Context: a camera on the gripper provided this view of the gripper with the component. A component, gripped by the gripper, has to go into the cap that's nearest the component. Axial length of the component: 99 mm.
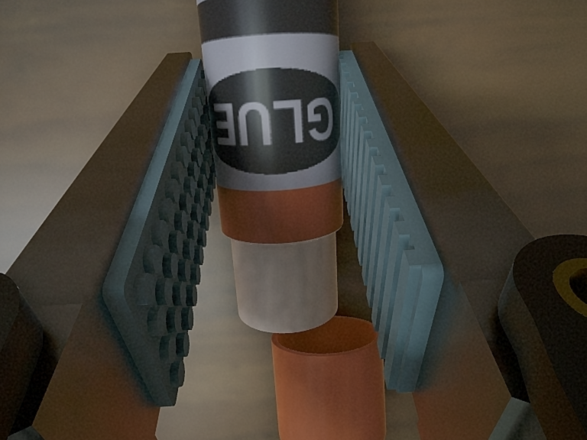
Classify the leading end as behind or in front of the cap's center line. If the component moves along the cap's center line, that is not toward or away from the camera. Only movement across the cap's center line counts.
in front
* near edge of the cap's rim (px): [329, 353]
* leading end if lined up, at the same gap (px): [324, 302]
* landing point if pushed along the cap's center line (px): [290, 338]
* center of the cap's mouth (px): [326, 333]
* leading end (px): [288, 306]

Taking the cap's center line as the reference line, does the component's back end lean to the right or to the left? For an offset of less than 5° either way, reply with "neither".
neither

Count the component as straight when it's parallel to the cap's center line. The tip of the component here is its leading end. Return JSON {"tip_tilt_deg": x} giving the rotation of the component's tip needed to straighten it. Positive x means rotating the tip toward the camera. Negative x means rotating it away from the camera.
{"tip_tilt_deg": 11}

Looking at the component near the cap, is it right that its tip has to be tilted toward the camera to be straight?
Yes
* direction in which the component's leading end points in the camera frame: [0.06, 0.96, 0.29]
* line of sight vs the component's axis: 62°
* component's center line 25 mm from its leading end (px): [281, 201]
